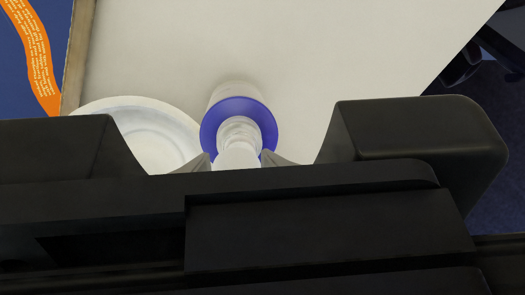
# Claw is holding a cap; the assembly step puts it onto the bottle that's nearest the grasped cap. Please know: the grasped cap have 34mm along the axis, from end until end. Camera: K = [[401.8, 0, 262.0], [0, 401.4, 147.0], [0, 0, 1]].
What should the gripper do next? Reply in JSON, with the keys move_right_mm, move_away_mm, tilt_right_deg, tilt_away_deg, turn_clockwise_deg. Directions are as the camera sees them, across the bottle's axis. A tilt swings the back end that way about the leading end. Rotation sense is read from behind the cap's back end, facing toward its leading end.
{"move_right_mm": 2.1, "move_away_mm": 2.0, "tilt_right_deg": 1, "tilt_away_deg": 0, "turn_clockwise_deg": 0}
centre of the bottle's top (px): [240, 157]
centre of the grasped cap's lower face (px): [236, 170]
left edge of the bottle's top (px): [223, 158]
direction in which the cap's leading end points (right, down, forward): [-0.07, -0.24, 0.97]
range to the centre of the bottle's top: 20.9 cm
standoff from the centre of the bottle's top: 27.7 mm
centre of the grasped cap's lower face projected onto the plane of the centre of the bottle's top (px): [236, 154]
